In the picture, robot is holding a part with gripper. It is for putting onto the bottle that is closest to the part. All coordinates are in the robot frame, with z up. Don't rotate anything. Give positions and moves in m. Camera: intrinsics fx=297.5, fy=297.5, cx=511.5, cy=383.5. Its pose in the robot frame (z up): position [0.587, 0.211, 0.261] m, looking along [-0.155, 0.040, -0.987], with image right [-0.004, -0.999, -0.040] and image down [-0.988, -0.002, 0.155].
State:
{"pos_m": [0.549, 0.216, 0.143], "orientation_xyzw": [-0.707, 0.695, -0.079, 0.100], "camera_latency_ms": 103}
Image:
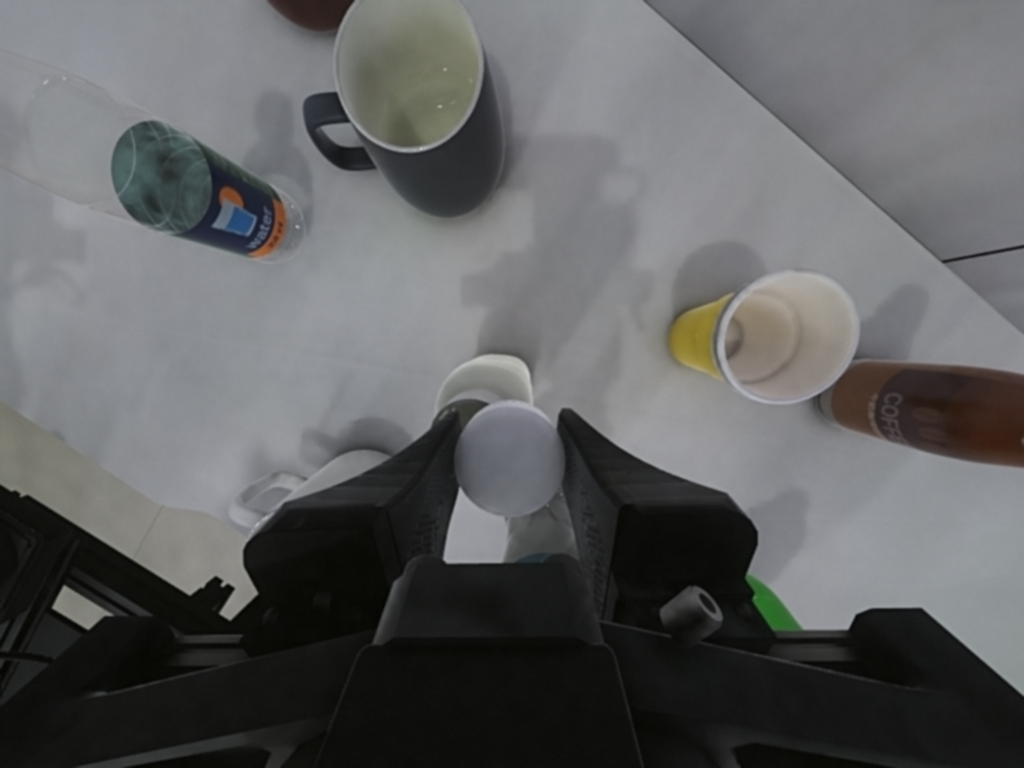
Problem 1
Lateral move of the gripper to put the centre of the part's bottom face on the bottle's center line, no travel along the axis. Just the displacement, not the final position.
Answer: [0.003, 0.016, 0.000]
